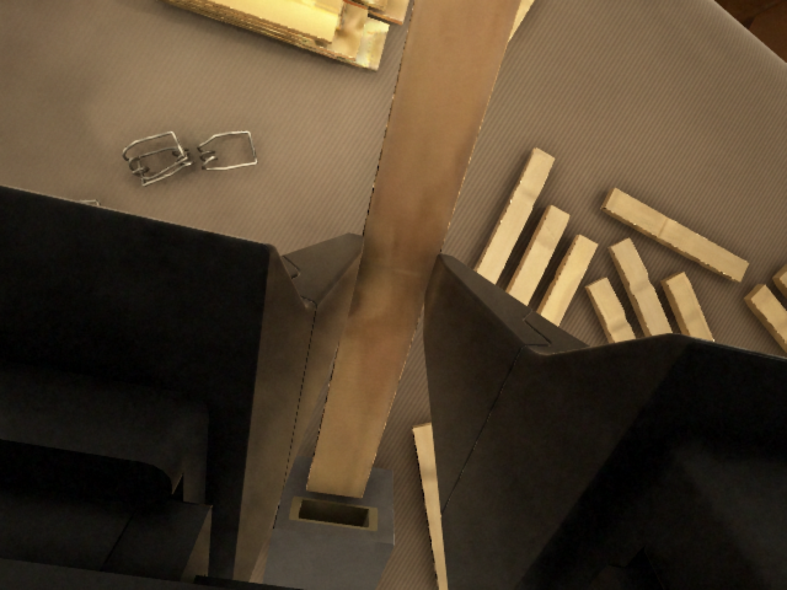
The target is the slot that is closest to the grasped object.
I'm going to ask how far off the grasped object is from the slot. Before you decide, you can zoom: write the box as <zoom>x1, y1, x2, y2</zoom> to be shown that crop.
<zoom>240, 330, 500, 590</zoom>
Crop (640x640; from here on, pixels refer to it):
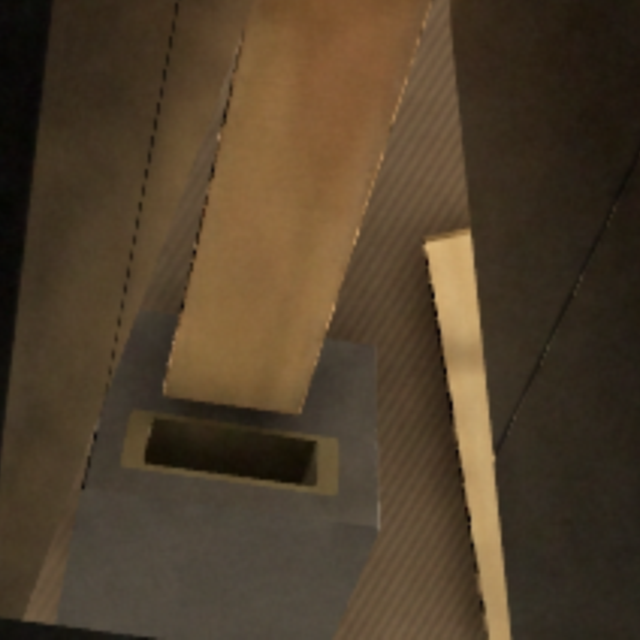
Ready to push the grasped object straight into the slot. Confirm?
Not yet. Move the grasped object 2.2 mm right and 5.5 mm towards the camera. Then slide it straight in.
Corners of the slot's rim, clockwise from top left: (151, 417), (318, 441), (317, 487), (142, 463)
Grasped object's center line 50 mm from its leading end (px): (308, 117)
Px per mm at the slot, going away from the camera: 7.0
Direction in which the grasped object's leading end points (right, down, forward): [-0.24, 0.85, 0.46]
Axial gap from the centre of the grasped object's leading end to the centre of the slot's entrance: 3.1 mm
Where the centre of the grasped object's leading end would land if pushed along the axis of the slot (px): (228, 411)
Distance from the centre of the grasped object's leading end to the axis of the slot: 6.0 mm
